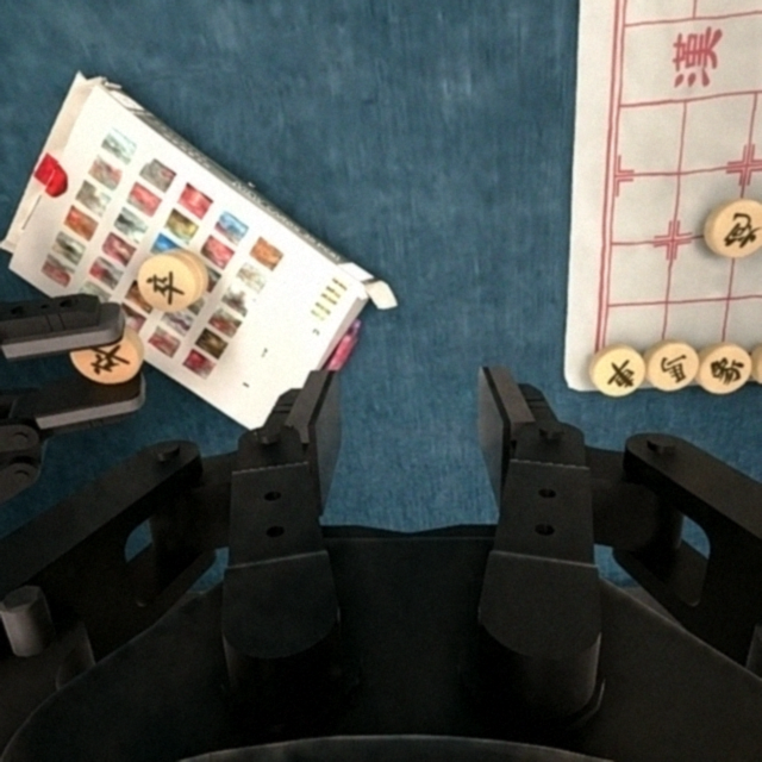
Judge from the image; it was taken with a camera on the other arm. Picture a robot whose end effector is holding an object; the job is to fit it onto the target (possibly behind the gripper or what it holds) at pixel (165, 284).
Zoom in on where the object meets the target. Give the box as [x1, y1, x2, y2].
[30, 220, 220, 410]
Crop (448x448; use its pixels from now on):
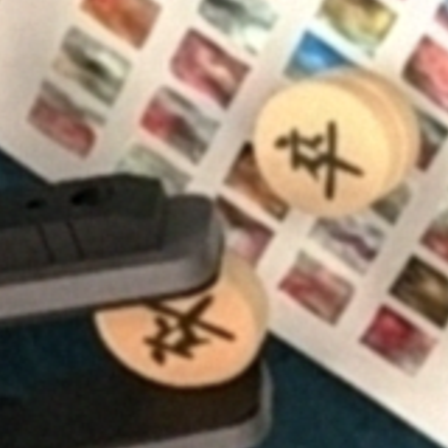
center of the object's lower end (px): (192,295)
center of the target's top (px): (318,152)
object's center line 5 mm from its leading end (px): (184,311)
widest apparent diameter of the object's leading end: 164 px
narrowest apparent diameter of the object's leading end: 121 px
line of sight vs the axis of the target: 25 degrees
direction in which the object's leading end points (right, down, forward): [-0.09, -0.59, 0.80]
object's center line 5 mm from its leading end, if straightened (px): (178,304)
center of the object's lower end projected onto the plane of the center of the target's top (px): (269,242)

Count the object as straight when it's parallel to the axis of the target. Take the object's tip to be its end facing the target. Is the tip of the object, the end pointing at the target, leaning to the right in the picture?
No

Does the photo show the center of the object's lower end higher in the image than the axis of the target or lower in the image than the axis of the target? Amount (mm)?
17 mm lower

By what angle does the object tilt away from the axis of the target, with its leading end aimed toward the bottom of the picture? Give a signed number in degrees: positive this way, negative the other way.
-15

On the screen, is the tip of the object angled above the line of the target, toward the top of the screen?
Yes
